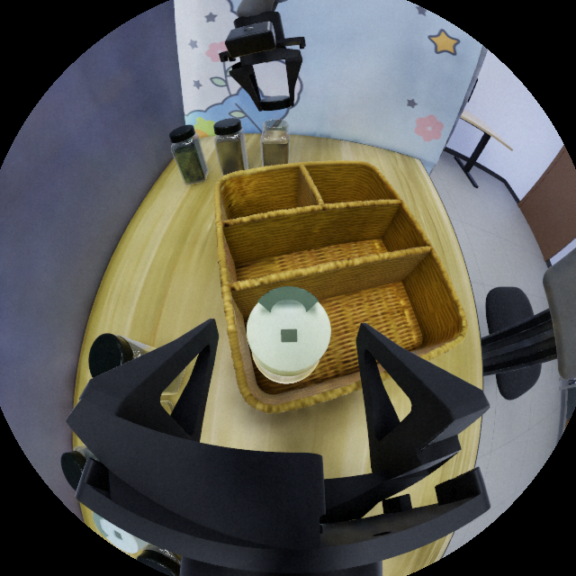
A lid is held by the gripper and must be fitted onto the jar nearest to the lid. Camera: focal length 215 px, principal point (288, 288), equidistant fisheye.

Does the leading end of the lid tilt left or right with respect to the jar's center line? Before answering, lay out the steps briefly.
Leading end at (276, 106)
10 mm back along its center line: (275, 100)
If it were straight, that would be at (275, 100)
The difference has a component of 0.9 px left
At about 0.73 px/mm, that's 0.9 / 0.73 = 1.2 mm
Its top leans asin(1.2 / 10) = 7° that way, so its leading end points right
Answer: right

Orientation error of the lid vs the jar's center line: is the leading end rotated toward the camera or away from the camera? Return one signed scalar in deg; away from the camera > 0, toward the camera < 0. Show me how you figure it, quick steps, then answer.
If it were straight, the lid would be seen about 73° from end-on
It's seen about 76° from end-on
Its top leans 76 - 73 = 3° away from the camera, so its leading end points toward the camera
Answer: -3

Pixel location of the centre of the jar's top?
(275, 123)

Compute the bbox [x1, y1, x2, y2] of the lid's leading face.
[260, 103, 291, 110]

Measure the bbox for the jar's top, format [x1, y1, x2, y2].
[262, 118, 288, 127]

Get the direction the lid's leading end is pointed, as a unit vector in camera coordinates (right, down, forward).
[0.10, 0.46, 0.88]

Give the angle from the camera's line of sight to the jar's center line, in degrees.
68

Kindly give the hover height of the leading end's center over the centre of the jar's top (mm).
24.8

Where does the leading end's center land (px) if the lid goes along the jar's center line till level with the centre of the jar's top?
(276, 121)
